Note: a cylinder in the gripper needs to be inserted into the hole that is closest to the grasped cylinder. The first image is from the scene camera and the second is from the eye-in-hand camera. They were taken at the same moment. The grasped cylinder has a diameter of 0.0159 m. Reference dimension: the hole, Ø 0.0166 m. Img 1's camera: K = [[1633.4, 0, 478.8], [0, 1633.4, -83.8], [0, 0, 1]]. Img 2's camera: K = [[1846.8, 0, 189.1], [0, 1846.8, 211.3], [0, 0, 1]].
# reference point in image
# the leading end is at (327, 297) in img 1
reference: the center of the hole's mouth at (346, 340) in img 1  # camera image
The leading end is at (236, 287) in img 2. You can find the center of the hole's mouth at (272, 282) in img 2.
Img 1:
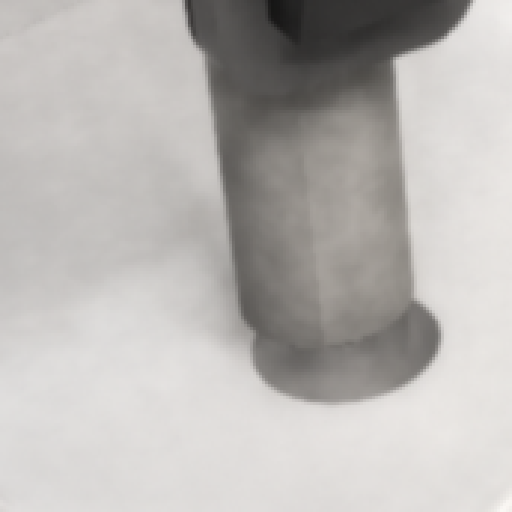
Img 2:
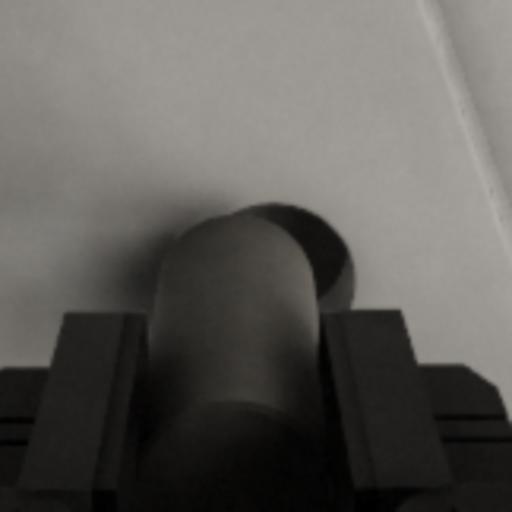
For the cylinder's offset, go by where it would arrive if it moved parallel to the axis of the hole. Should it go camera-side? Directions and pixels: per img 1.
Yes.
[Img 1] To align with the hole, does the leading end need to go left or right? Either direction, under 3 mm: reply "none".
none
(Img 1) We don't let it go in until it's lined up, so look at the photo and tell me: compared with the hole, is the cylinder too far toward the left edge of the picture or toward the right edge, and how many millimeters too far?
Toward the left edge, 1.3 mm
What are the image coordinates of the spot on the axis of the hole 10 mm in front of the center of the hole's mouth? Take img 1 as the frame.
(336, 246)
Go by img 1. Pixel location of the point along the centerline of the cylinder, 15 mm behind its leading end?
(311, 156)
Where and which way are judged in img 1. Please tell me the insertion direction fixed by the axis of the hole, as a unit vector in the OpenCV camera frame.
[0.05, 0.93, 0.38]
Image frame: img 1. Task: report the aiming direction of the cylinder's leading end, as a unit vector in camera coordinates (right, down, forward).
[0.06, 0.92, 0.39]
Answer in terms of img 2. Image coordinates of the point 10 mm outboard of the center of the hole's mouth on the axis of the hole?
(273, 314)
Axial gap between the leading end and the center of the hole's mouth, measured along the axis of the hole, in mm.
2.4 mm
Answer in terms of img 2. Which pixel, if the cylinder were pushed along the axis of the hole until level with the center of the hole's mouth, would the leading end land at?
(236, 279)
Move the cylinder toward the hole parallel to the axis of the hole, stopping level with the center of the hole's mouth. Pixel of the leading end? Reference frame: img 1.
(329, 319)
